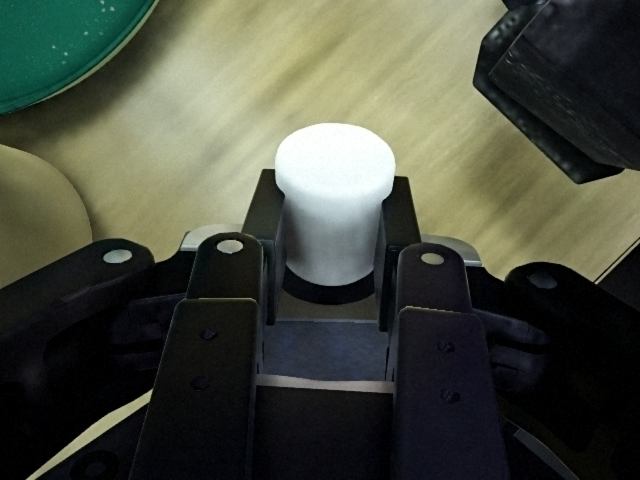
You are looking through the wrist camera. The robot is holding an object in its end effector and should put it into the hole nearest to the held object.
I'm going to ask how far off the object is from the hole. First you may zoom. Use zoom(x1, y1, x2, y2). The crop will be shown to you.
zoom(170, 60, 510, 400)
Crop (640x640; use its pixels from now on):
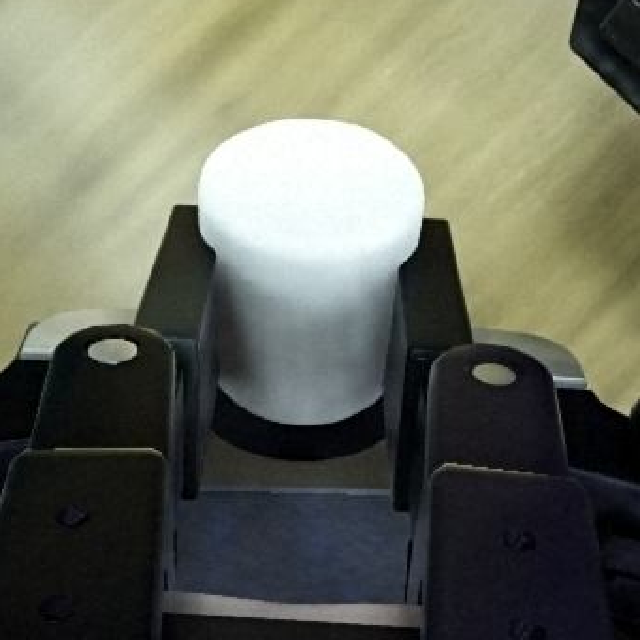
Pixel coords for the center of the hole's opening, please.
[298, 403]
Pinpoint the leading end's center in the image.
[301, 361]
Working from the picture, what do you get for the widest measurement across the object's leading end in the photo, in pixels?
185 px
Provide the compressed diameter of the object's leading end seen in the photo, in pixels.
131 px
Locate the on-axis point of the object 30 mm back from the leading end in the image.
[310, 191]
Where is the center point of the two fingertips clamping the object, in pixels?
[306, 283]
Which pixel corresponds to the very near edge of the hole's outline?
[295, 461]
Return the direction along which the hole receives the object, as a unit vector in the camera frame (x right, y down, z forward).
[-0.03, 0.88, 0.48]
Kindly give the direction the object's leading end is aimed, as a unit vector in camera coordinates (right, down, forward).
[-0.02, 0.71, 0.70]
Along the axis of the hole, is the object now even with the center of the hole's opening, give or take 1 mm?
No
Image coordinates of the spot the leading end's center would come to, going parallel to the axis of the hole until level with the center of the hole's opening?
[298, 420]
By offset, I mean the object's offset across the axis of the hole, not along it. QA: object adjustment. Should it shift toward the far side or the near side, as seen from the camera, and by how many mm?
Far side, 4.6 mm
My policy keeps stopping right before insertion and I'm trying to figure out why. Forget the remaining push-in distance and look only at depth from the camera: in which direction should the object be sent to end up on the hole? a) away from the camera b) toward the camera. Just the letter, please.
a
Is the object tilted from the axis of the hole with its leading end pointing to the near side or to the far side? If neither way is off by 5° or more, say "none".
Far side
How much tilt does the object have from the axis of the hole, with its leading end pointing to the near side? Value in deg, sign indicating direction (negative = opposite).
-16
